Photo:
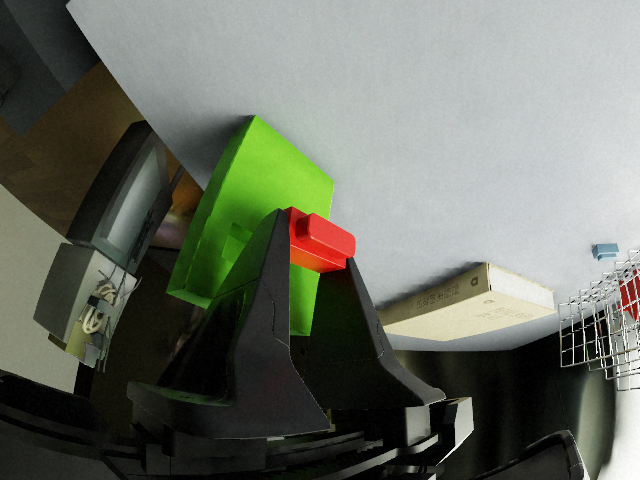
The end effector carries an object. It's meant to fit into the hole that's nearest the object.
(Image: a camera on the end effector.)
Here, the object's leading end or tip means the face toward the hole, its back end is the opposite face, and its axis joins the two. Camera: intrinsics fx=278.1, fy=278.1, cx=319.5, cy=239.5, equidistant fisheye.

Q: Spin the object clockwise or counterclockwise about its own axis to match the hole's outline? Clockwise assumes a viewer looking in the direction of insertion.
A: Clockwise
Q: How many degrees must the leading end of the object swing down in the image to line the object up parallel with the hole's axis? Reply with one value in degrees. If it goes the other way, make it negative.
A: 1
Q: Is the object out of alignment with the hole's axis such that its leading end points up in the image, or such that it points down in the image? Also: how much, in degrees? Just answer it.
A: 1 degree up
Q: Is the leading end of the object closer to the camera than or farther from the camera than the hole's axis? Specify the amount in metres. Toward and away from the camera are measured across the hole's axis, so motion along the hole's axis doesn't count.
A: 0.0088 m farther
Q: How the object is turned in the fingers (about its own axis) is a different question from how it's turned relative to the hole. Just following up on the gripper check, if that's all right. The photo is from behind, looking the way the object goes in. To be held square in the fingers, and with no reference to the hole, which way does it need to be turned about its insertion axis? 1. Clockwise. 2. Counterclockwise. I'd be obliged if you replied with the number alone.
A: 1
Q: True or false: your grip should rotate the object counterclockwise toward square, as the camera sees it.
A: False
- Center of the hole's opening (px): (259, 256)
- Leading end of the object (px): (294, 247)
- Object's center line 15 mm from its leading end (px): (320, 239)
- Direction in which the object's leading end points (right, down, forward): [-0.73, 0.20, 0.65]
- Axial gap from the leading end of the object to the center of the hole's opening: 0.0134 m
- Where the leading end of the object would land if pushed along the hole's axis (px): (274, 252)
